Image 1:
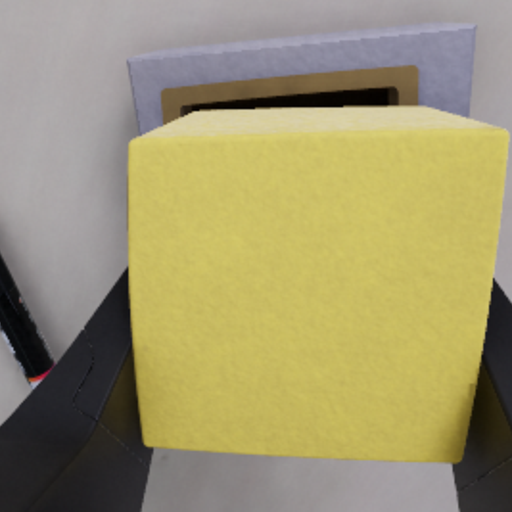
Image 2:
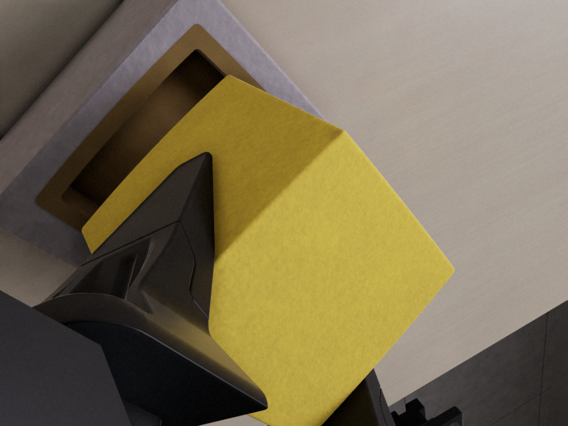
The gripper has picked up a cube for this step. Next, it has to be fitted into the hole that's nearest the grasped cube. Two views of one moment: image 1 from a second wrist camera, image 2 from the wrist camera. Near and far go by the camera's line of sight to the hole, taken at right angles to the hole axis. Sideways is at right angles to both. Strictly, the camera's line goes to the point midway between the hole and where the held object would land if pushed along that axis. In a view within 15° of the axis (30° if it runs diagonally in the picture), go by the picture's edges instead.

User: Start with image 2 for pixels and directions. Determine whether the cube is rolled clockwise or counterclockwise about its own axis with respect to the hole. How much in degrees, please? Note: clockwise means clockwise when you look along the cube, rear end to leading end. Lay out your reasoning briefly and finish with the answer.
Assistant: Across its leading end, its midline runs from [154, 283] to [288, 139]
Matched to the hole, that would run from [159, 285] to [284, 135]
So it's rolled about 3° clockwise
=> 3° clockwise
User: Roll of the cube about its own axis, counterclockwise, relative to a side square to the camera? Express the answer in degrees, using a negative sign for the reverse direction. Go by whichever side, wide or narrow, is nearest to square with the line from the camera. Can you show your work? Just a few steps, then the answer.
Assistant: Across its leading end, its midline runs from [154, 283] to [288, 139]
Square to the camera, that would run from [151, 281] to [290, 142]
So it's rolled about 3° counterclockwise
=> 3
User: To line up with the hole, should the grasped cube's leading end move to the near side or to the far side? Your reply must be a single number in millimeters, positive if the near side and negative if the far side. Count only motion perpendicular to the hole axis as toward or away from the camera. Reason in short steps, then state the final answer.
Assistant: Image 2: leading end at [222, 210], hole at [199, 179]
Image 1: leading end at [303, 221], hole at [290, 199]
Let g be the gap along the axis, d the offset away from image 2's camera, and s the offset to the right in image 2
s ≈ 0.0 mm
In image 2 it looks 11.9 mm out along the axis: 0.5 g + 0.87 d = 11.9
In image 1 it looks 4.0 mm across the axis (right is positive): 0.99 d + 0.14 s = 4.0
Solving: g = 16.8 mm, d = 4.0 mm
=> 4.0
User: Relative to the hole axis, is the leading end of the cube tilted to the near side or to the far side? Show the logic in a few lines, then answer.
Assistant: Leading end at [222, 210]
50 mm back along its center line: [302, 289]
If it were straight, that would be at [291, 304]
The difference has a component of 4.2 px to the near side
At about 2.93 px/mm, that's 4.2 / 2.93 = 1.4 mm
Its rear end leans asin(1.4 / 50) = 2° that way, so its leading end points to the far side
=> far side
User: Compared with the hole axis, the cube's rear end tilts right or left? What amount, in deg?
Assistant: 5° right
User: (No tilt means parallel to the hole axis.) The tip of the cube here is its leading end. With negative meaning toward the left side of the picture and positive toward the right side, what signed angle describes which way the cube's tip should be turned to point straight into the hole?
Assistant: +5°
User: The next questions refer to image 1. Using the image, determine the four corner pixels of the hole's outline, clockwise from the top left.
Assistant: [175, 104], [400, 85], [394, 286], [201, 292]
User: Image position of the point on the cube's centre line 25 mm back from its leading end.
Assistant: [303, 251]
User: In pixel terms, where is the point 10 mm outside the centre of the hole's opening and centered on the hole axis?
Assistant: [289, 210]
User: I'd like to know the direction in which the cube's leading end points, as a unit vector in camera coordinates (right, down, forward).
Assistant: [0.13, -0.33, 0.94]
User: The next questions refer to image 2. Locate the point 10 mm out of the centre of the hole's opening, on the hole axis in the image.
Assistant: [208, 192]
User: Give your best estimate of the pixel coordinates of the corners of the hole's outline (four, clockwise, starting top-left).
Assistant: [195, 42], [316, 164], [201, 288], [55, 198]
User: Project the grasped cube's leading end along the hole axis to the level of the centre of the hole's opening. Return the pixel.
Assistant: [205, 188]
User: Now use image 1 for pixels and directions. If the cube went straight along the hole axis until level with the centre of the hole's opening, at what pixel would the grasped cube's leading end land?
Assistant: [303, 201]
